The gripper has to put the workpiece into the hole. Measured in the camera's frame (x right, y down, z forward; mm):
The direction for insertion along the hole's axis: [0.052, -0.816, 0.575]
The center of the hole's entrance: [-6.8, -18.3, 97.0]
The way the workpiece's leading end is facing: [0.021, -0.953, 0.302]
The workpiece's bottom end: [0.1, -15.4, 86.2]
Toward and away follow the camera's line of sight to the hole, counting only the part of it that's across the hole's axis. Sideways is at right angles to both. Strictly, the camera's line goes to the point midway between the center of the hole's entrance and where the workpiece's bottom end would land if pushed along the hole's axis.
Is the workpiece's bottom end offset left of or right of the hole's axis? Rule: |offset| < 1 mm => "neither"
right
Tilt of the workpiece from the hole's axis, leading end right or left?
left
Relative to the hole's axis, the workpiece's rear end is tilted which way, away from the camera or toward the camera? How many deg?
away, 17.3°
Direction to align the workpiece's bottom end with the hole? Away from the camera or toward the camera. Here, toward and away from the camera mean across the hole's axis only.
away
